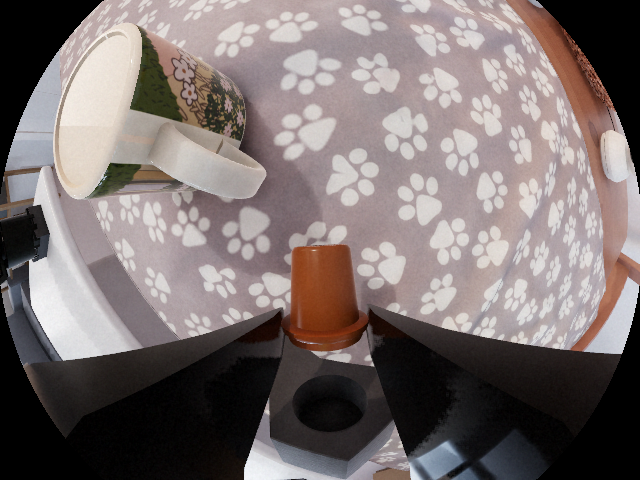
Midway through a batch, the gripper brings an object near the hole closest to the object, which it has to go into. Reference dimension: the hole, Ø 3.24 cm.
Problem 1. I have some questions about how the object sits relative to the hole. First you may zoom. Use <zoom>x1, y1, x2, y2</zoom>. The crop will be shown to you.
<zoom>210, 200, 480, 470</zoom>
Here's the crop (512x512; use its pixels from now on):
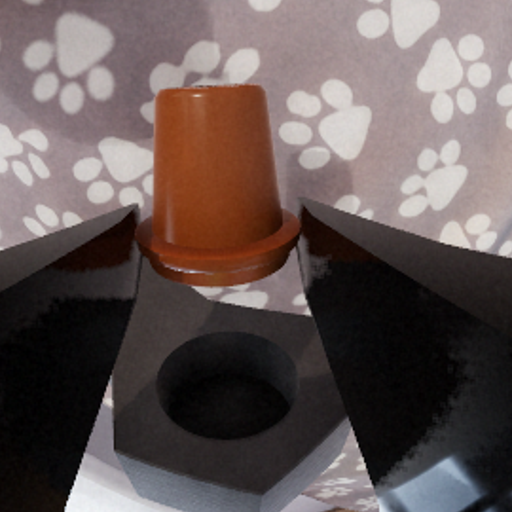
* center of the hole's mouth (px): (227, 380)
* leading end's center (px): (219, 257)
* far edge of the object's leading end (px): (218, 232)
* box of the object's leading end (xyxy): [148, 232, 290, 290]
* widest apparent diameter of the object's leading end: 141 px
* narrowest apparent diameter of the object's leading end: 56 px
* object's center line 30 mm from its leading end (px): (210, 99)
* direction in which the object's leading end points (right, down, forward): [0.05, 1.00, -0.01]
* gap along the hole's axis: 34.4 mm
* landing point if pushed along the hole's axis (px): (224, 364)
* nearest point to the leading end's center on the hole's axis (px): (222, 274)

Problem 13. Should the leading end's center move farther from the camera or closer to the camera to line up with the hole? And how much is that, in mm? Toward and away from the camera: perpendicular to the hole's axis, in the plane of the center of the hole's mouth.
closer, 5.1 mm

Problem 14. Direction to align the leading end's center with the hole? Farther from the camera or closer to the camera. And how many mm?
closer, 5.1 mm

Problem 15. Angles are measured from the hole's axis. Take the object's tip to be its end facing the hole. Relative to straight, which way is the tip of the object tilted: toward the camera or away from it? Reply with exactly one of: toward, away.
toward

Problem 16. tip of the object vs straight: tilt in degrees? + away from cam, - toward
-14°
